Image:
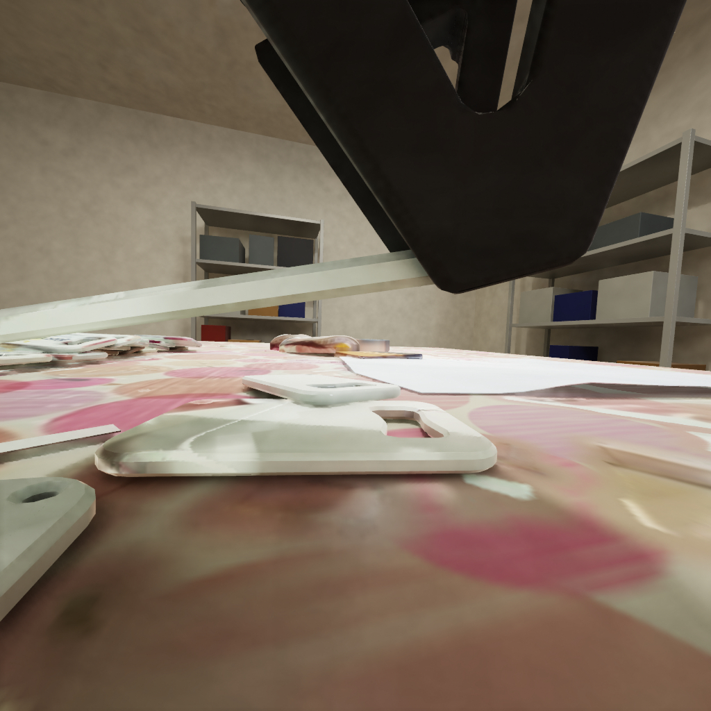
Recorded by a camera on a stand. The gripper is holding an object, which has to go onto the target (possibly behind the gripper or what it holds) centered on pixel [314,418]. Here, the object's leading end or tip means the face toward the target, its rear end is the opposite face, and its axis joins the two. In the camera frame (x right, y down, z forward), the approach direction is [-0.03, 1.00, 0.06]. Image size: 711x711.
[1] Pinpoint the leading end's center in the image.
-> (288, 301)
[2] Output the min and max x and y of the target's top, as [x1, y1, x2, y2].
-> [96, 397, 494, 456]
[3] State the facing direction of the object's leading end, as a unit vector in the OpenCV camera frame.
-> [0.13, 0.97, 0.22]
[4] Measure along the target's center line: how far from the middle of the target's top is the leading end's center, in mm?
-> 29 mm
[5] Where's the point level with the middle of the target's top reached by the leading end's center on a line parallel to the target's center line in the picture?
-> (285, 439)
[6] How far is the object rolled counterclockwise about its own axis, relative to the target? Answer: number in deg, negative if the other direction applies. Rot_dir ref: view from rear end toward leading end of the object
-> -8
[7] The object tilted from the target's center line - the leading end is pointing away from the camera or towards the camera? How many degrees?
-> Away, 8°
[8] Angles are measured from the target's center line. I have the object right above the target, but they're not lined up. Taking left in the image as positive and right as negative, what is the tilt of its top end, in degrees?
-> 11°
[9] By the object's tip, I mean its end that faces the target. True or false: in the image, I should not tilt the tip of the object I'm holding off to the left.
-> False
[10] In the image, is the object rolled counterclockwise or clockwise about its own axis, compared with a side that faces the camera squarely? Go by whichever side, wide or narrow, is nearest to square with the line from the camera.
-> Clockwise
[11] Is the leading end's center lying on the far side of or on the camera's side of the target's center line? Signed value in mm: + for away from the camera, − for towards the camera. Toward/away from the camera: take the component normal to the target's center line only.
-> -16
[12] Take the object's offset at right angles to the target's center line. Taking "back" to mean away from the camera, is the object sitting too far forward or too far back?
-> too far forward
